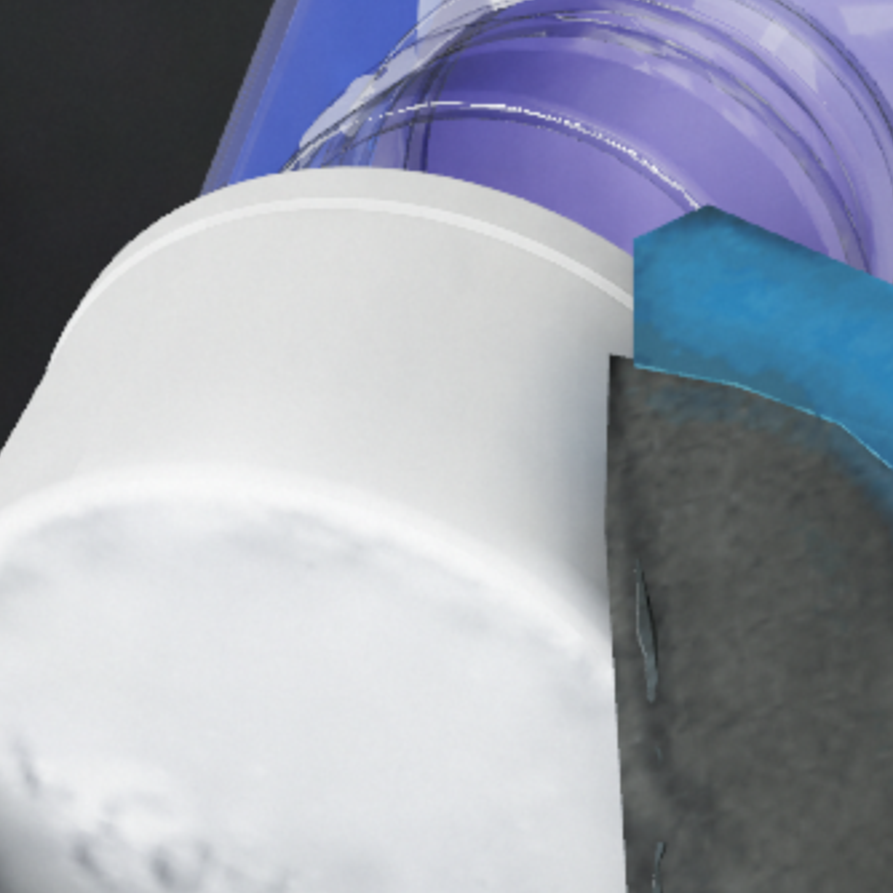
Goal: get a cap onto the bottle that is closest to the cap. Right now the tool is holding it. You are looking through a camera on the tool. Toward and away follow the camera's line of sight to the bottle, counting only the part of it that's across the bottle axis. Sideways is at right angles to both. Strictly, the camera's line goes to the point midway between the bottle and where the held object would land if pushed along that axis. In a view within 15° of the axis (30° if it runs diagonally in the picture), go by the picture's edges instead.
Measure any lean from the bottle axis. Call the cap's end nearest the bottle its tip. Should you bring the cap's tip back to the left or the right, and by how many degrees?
The right, 11°

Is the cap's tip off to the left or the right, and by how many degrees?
The left, 11°

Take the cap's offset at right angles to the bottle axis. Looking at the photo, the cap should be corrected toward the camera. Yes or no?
Yes

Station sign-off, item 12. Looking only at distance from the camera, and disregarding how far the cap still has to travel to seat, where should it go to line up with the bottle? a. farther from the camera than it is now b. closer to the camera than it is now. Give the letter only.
b

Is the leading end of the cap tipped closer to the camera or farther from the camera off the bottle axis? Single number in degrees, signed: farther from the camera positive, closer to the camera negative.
-8

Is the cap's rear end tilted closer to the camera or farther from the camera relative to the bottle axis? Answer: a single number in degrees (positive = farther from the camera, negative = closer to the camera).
8
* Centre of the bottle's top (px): (496, 375)
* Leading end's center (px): (418, 490)
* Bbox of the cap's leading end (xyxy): [57, 164, 799, 770]
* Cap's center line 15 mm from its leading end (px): (337, 686)
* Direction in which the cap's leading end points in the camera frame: [0.25, -0.55, 0.80]
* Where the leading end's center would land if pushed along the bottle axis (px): (478, 414)
